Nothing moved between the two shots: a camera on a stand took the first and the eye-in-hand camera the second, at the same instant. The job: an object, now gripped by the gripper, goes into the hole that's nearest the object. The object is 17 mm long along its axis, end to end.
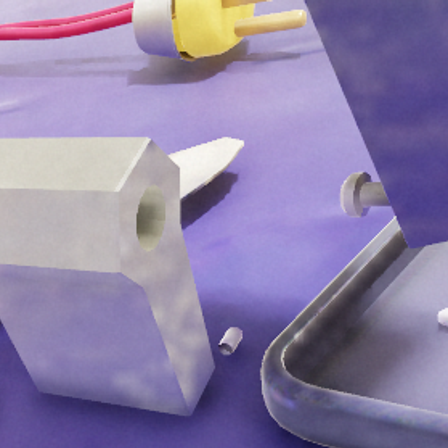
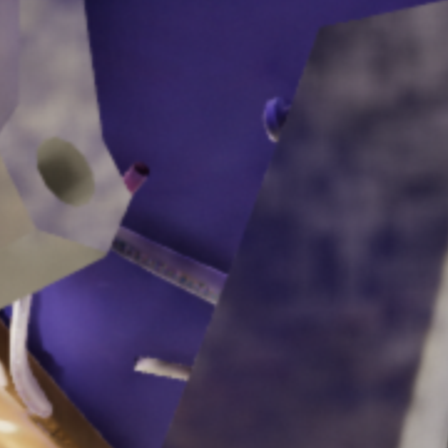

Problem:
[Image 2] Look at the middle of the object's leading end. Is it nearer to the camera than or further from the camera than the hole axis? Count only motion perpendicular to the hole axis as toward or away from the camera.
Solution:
nearer

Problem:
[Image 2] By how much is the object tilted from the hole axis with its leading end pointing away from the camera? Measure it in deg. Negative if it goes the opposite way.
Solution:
1

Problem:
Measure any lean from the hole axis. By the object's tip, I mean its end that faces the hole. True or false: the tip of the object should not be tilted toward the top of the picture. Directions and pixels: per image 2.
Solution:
True

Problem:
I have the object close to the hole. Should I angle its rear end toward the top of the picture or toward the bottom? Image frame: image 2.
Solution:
Top
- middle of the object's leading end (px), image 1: (347, 195)
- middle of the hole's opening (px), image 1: (151, 218)
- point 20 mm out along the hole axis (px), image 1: (292, 224)
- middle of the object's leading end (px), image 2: (272, 125)
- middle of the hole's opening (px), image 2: (66, 171)
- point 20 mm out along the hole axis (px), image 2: (187, 96)
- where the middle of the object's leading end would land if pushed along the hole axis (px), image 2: (87, 231)
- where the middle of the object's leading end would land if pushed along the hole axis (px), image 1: (131, 189)
